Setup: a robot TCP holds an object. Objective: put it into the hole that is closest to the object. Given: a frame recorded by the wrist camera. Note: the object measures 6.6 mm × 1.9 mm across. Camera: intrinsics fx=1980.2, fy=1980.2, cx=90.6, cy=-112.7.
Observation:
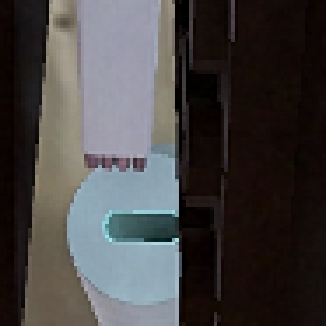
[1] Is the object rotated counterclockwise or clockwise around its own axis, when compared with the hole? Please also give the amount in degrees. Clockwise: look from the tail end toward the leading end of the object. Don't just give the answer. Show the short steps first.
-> Across its leading end, its midline runs from [84, 163] to [146, 165]
Matched to the hole, that would run from [84, 163] to [146, 165]
So it's rolled about 0°
=> 0°

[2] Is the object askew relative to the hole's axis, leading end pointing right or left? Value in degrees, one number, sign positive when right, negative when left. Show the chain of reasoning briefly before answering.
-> Leading end at [115, 164]
30 mm back along its center line: [117, 38]
If it were straight, that would be at [92, 76]
The difference has a component of 24.4 px right
At about 12.2 px/mm, that's 24.4 / 12.2 = 2.0 mm
Its tail end leans asin(2.0 / 30) = 4° that way, so its leading end points left
=> -4

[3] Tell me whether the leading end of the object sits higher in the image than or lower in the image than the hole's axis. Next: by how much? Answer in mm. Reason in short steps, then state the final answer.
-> Leading end at [115, 164], hole at [143, 227]
Gap along the axis ≈ 18.0 mm
Pushed straight in, it lands at [126, 205]
Its miss has a component of 21.7 px up in the image
Scale that way ≈ 9.55 px/mm
Offset = 21.7 / 9.55 = 2.3 mm
=> 2.3 mm higher

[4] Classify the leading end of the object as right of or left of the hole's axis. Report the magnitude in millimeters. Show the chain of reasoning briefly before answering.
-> Leading end at [115, 164], hole at [143, 227]
Gap along the axis ≈ 18.0 mm
Pushed straight in, it lands at [126, 205]
Its miss has a component of 17.0 px left
Scale that way ≈ 9.63 px/mm
Offset = 17.0 / 9.63 = 1.8 mm
=> 1.8 mm left

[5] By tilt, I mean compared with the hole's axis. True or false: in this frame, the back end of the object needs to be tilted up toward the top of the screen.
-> False

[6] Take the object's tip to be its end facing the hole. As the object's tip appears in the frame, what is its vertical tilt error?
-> Tip tilted down
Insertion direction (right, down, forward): [0.07, 0.37, 0.93]
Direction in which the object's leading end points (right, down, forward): [0.01, 0.47, 0.88]
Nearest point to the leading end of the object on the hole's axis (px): [134, 187]
